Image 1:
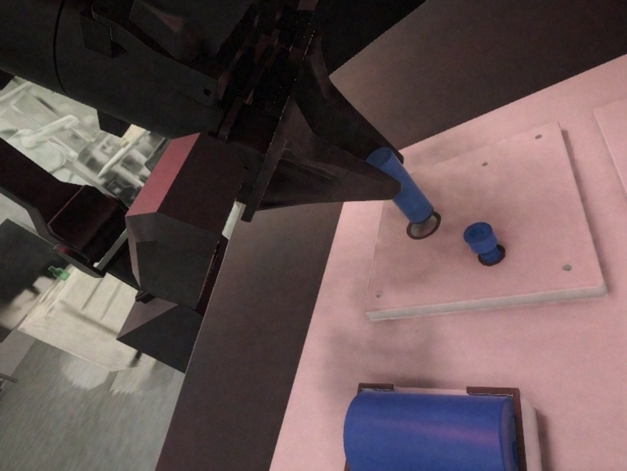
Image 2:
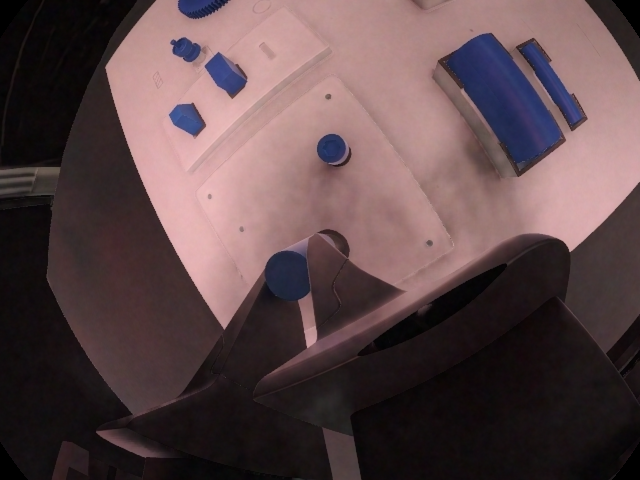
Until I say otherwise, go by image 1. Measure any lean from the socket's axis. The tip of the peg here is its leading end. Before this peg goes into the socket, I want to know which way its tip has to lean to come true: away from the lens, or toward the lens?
Toward the lens

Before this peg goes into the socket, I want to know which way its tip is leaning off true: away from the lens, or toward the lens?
Away from the lens

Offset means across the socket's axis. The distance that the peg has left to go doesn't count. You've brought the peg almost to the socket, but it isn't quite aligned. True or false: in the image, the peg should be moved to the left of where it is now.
True

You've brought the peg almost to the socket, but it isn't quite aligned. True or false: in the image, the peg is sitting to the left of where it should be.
False

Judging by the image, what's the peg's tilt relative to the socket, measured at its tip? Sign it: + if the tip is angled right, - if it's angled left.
2°

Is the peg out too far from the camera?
No

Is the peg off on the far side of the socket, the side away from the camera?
No

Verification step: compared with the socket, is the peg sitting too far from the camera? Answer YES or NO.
NO
